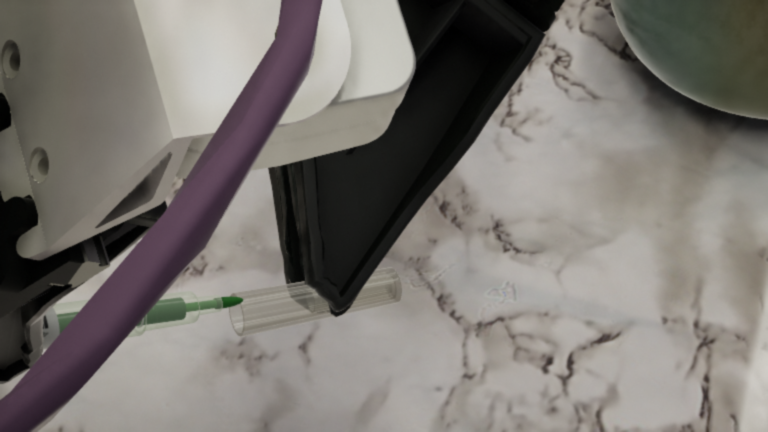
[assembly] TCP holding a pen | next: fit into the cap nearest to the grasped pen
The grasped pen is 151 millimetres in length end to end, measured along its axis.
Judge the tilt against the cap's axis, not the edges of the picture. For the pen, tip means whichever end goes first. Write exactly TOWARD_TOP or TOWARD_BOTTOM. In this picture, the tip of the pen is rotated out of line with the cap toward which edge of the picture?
TOWARD_BOTTOM
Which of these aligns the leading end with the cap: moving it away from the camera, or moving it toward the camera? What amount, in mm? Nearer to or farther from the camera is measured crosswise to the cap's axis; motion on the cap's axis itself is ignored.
Away, 7.4 mm
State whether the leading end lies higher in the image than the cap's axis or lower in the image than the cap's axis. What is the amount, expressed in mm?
Higher, 3.2 mm
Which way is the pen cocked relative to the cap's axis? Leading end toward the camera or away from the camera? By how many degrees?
Away, 8°
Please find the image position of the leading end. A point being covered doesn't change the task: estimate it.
[243, 299]
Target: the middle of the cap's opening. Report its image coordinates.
[236, 315]
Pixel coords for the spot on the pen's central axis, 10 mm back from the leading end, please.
[204, 305]
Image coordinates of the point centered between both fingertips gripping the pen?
[52, 308]
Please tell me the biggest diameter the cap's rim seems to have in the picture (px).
36 px
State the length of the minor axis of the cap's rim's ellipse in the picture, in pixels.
12 px
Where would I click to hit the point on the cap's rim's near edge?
[242, 313]
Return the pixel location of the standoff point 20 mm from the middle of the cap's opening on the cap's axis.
[156, 330]
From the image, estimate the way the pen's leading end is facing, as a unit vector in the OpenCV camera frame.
[0.86, -0.11, 0.50]
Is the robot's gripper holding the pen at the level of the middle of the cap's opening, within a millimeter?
Yes
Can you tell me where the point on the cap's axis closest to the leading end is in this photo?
[235, 315]
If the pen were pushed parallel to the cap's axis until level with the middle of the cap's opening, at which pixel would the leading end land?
[244, 299]
